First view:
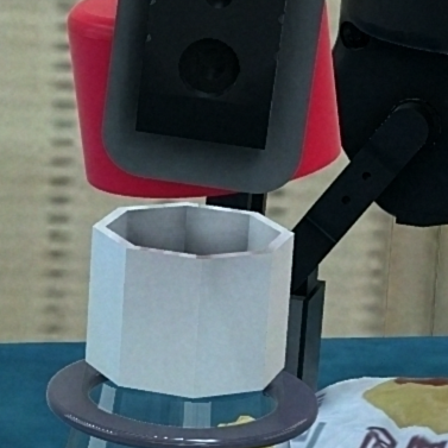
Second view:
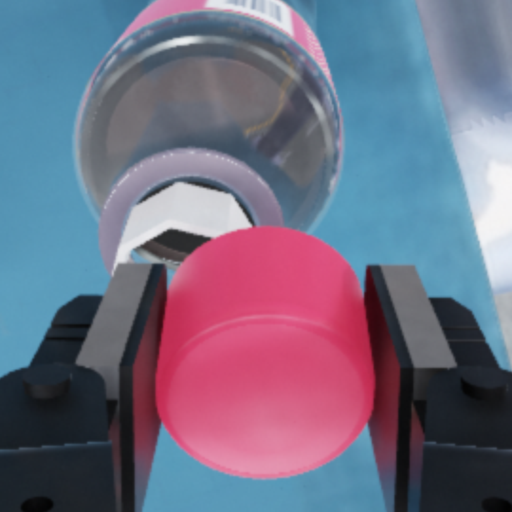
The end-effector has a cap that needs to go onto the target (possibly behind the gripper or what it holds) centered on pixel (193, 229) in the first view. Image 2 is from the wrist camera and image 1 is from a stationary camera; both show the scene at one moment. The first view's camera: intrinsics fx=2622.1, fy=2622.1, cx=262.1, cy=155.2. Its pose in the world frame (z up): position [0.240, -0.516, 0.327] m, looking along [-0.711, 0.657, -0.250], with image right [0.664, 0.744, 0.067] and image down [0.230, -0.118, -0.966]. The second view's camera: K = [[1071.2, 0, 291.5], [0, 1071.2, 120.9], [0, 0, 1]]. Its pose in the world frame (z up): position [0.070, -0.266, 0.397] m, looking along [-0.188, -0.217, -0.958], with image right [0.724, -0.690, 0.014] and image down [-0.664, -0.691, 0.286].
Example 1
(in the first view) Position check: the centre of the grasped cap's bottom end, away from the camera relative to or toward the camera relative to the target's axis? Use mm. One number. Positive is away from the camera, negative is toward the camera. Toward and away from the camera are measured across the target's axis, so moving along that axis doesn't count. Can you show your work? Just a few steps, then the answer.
The first view: leading end at (213, 161), target at (193, 229)
The second view: leading end at (265, 310), target at (182, 289)
Let g be the gap along the axis, d the offset away from the first view's camera, and s the offset to the right in the first view
s ≈ 1.9 mm
In the first view it looks 8.2 mm out along the axis: 0.96 g + 0.28 d = 8.2
In the second view it looks 12.9 mm across the axis (right is positive): -0.97 d - 0.24 s = 12.9
Solving: g = 12.6 mm, d = -13.8 mm
Answer: -13.8
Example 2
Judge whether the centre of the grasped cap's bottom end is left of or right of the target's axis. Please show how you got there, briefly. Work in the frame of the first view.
Leading end at (213, 161), target at (193, 229)
Gap along the axis ≈ 12.5 mm
Pushed straight on, it lands at (207, 263)
Its miss has a component of 15.8 px right
Scale that way ≈ 8.26 px/mm
Offset = 15.8 / 8.26 = 1.9 mm
Answer: Right
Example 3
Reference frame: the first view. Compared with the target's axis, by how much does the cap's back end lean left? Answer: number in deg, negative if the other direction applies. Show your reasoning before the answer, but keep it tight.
Leading end at (213, 161)
10 mm back along its center line: (204, 78)
If it were straight, that would be at (219, 78)
The difference has a component of 14.8 px left
At about 8.59 px/mm, that's 14.8 / 8.59 = 1.7 mm
Its back end leans asin(1.7 / 10) = 10° that way, so its leading end points right
Answer: 10
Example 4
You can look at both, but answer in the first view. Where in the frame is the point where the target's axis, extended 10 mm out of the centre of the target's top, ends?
(198, 151)
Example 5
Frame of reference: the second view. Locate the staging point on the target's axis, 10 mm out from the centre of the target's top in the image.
(176, 318)
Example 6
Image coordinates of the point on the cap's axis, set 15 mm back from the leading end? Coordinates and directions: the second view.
(265, 376)
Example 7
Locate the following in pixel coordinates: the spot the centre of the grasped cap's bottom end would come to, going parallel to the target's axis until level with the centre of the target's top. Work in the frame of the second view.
(265, 275)
